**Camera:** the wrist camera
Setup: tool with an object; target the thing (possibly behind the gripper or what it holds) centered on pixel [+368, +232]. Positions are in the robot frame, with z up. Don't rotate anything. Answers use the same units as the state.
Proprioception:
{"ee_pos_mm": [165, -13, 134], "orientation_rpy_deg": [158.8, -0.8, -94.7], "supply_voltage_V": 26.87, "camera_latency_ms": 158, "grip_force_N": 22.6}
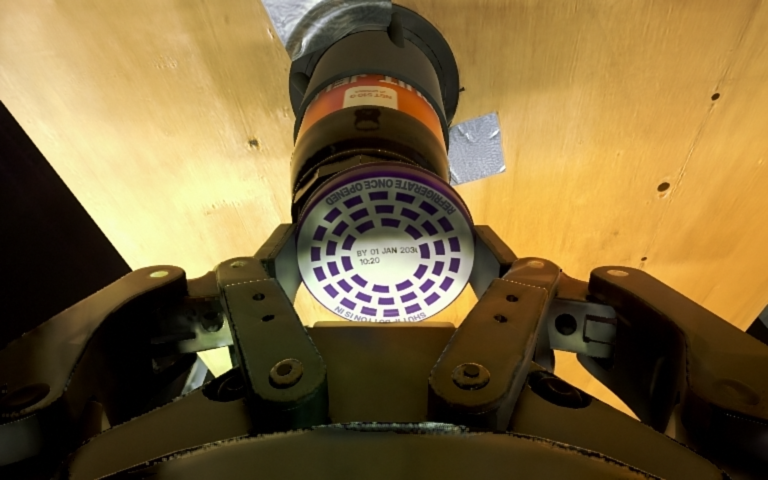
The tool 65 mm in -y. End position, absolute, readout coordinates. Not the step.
[165, -78, 134]
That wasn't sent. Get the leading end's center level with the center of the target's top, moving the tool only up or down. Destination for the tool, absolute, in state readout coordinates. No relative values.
[165, -13, 127]
